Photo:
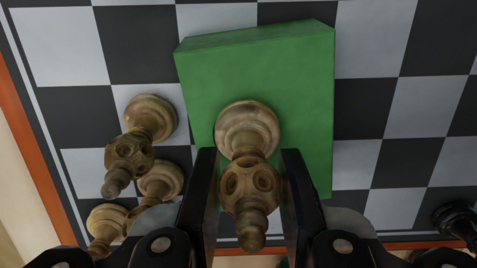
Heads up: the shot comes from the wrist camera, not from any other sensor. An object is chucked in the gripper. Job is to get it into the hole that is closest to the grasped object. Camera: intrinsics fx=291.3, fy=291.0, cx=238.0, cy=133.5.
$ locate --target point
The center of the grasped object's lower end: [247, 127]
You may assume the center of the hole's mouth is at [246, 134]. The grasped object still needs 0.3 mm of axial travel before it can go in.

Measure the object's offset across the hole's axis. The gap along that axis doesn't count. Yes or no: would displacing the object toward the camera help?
No

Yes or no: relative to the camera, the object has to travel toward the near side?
No

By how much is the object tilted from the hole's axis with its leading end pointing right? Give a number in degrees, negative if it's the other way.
1

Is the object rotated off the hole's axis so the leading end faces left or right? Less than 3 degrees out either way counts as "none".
none
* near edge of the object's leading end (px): [243, 97]
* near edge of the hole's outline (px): [243, 102]
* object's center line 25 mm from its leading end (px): [249, 157]
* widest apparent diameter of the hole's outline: 68 px
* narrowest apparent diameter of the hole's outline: 60 px
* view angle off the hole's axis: 29 degrees
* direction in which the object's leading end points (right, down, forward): [-0.01, -0.48, 0.88]
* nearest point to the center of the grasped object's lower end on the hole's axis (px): [246, 134]
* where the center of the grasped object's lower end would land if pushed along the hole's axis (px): [247, 126]
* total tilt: 1 degree
